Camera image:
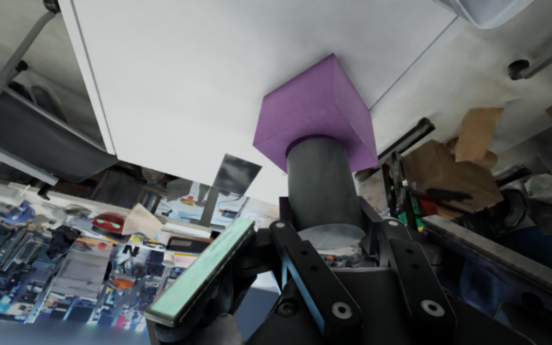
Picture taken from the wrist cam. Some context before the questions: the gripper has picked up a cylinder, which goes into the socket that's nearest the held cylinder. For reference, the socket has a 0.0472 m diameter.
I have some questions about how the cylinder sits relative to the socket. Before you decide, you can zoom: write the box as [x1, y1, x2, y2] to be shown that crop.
[210, 50, 410, 250]
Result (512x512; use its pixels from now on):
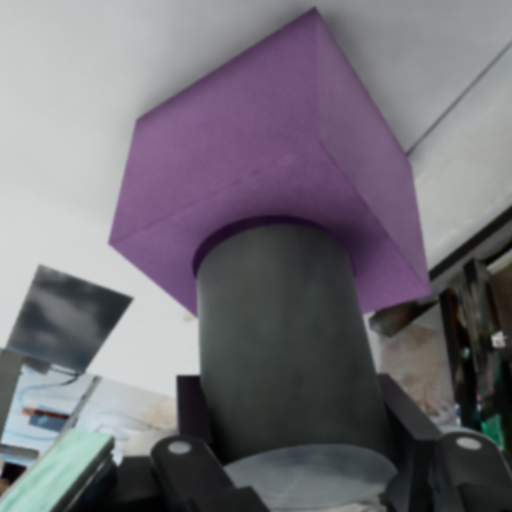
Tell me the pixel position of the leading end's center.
[272, 274]
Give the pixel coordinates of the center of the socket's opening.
[272, 271]
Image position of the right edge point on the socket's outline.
[356, 273]
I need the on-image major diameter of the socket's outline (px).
164 px
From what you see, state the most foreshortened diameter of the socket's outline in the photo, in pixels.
102 px
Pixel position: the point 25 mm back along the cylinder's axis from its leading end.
[282, 347]
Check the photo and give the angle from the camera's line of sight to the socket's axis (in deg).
51°
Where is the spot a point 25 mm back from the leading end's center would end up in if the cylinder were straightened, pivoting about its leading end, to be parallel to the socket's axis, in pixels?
[270, 347]
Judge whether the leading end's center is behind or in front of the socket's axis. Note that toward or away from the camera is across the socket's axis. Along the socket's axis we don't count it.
In front
